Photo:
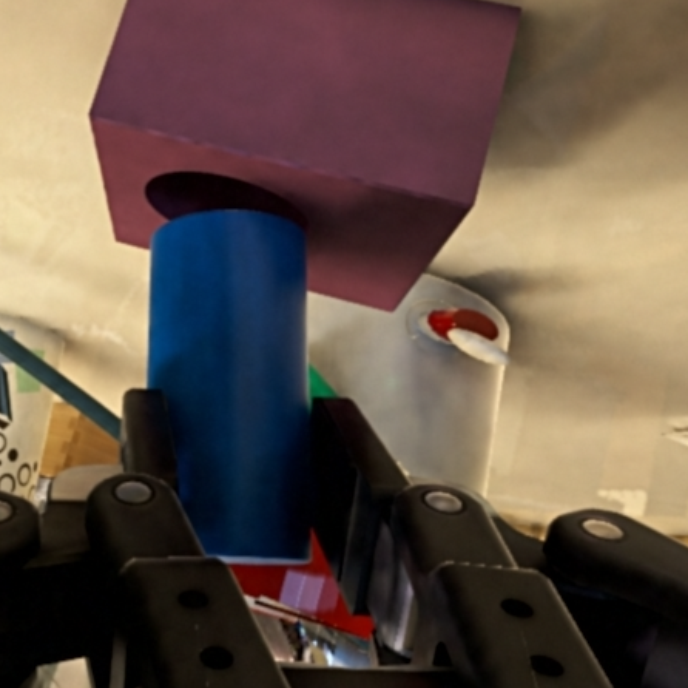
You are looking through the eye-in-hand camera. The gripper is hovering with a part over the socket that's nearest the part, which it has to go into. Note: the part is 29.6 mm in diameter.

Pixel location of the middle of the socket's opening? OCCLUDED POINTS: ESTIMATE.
(225, 212)

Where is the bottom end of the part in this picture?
(227, 239)

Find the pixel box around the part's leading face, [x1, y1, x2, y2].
[150, 208, 305, 265]

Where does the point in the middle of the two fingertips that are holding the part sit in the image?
(226, 443)

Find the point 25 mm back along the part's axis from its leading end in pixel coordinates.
(226, 364)

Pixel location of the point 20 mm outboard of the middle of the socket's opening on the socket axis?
(197, 306)

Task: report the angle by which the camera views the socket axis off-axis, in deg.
68

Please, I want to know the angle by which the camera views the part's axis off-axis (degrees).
68

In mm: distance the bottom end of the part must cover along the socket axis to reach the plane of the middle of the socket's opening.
6.2 mm

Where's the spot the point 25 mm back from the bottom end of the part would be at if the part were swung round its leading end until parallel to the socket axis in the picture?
(191, 360)

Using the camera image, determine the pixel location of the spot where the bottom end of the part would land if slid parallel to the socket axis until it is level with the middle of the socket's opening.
(235, 210)

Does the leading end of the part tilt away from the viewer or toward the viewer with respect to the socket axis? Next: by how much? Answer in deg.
2 degrees away

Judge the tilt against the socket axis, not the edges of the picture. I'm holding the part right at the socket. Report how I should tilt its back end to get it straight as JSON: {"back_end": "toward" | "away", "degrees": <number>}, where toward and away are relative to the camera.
{"back_end": "away", "degrees": 2}

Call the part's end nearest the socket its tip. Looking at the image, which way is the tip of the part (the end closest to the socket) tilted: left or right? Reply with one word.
left

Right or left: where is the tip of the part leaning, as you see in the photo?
left

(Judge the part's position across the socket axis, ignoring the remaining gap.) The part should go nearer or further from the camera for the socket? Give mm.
Further, 2.4 mm.

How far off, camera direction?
2.4 mm too close to the camera.
